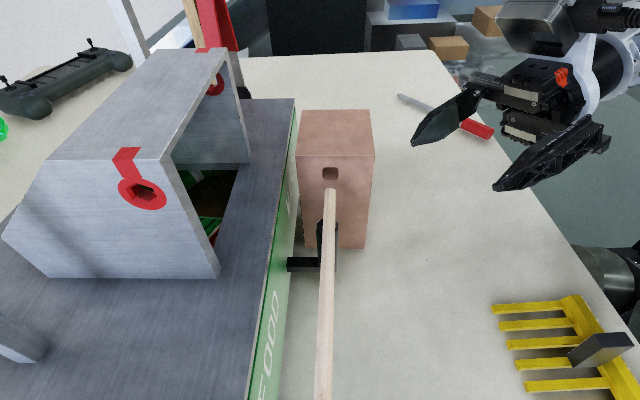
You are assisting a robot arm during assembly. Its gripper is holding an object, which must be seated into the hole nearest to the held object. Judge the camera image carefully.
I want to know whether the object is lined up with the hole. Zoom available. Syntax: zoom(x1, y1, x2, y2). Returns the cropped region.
zoom(300, 140, 400, 240)
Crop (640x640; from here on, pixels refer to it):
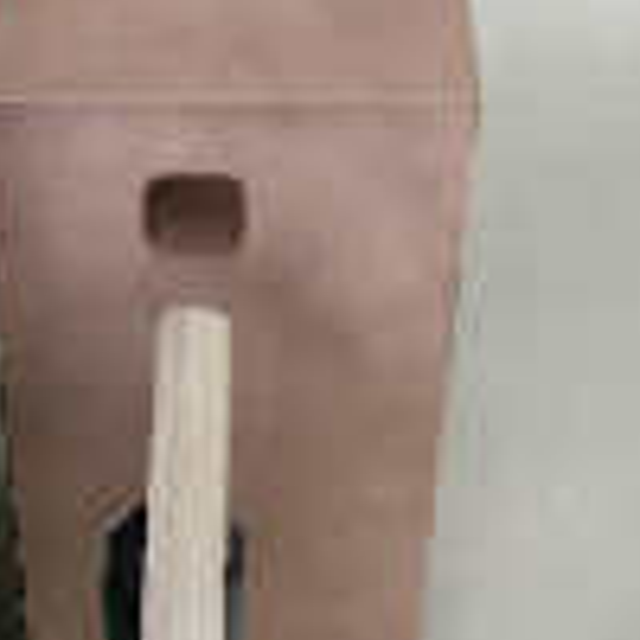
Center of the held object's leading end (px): [193, 333]
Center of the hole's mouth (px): [194, 215]
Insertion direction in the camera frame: [0.04, -0.71, 0.70]
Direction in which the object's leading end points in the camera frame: [0.05, -0.64, 0.77]
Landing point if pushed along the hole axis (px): [196, 226]
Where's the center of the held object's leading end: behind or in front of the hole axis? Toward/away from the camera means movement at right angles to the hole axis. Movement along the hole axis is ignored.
Behind
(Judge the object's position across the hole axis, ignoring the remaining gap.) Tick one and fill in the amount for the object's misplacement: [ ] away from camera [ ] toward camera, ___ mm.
Away from camera, 1.7 mm
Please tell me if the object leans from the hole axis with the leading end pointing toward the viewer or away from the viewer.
Away
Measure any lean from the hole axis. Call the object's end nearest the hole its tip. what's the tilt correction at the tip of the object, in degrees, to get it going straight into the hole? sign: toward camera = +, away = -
+6°
